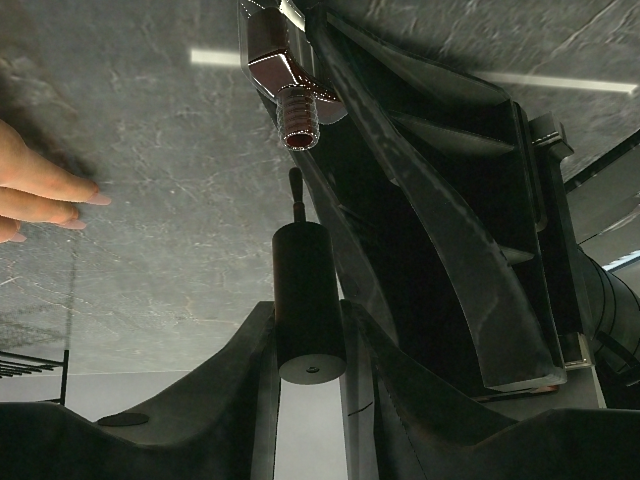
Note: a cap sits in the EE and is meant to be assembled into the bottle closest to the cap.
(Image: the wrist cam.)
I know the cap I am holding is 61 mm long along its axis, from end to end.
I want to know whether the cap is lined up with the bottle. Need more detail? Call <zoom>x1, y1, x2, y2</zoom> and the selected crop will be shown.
<zoom>210, 80, 390, 260</zoom>
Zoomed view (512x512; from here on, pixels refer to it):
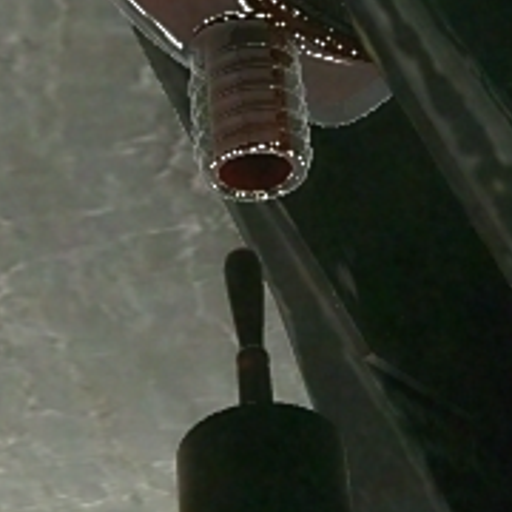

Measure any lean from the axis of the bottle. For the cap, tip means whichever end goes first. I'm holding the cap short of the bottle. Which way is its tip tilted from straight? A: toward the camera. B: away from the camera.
B

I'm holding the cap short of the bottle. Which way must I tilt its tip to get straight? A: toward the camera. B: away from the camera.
A

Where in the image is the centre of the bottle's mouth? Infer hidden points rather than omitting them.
[255, 173]

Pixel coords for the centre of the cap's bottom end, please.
[242, 257]

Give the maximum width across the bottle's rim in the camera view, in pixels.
73 px

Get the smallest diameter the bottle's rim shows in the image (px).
38 px

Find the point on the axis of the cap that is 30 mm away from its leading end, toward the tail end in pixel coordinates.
[262, 500]

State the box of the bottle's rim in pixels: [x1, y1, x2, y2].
[218, 153, 291, 191]

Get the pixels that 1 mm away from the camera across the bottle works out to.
5.2

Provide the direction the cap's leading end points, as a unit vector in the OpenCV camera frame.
[-0.09, -0.78, 0.62]

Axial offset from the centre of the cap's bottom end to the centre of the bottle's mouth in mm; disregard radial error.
9.3 mm

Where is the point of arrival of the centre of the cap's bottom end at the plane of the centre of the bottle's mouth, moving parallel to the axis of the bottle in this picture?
[236, 175]
